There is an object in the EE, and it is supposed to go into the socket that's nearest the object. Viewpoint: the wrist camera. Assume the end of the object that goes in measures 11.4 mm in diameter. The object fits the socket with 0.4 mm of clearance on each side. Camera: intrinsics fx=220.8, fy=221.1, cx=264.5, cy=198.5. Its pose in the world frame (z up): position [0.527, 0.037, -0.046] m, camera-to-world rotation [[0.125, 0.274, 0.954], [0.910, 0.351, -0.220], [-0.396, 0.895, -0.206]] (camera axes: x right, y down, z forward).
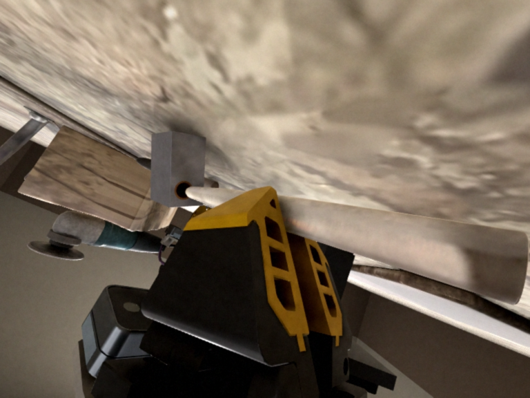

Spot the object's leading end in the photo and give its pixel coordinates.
[188, 191]
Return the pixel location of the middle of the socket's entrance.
[183, 190]
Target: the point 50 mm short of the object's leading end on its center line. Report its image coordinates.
[226, 200]
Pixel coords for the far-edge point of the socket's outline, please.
[191, 192]
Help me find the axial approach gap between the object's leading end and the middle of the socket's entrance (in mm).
0 mm
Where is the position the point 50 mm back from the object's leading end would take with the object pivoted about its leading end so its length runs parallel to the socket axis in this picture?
[224, 201]
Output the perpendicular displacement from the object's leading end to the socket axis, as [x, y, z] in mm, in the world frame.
[-3.4, -2.1, 1.0]
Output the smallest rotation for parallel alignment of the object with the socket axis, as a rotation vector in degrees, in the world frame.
[1, 1, 1]
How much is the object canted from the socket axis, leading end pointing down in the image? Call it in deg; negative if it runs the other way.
1
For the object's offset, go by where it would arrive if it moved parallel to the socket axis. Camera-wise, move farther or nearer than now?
Nearer
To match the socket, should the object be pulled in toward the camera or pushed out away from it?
Pulled in
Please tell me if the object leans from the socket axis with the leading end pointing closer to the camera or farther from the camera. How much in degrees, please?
closer, 1 deg
